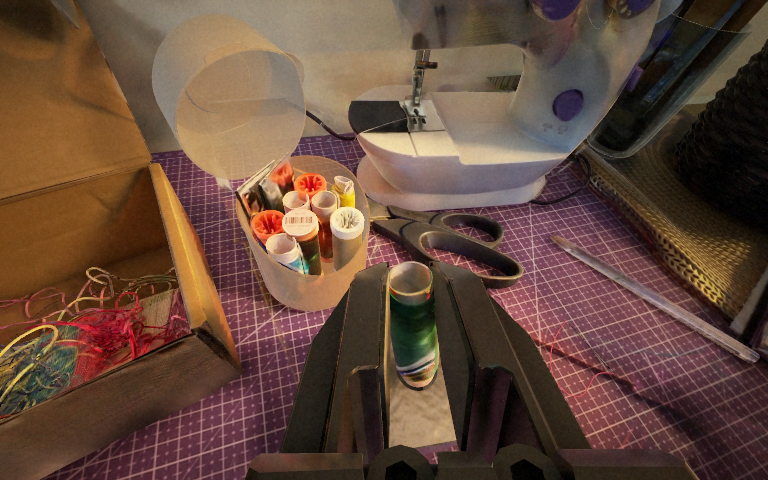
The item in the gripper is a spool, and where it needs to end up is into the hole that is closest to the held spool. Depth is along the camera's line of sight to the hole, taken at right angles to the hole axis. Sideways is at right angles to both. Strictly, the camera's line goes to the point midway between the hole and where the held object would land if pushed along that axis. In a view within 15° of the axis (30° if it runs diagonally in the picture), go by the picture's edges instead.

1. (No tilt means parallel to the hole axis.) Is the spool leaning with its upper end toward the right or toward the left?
Its upper end is leaning toward the left.

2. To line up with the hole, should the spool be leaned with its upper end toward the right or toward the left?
Its upper end should be leaned toward the right.

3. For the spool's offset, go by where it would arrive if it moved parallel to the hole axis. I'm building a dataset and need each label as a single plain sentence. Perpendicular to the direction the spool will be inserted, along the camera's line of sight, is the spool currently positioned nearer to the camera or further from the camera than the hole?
It is positioned nearer to the camera.

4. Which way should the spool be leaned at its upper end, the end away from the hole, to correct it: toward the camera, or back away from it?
Toward the camera

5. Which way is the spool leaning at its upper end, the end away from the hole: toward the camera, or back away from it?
Back away from it
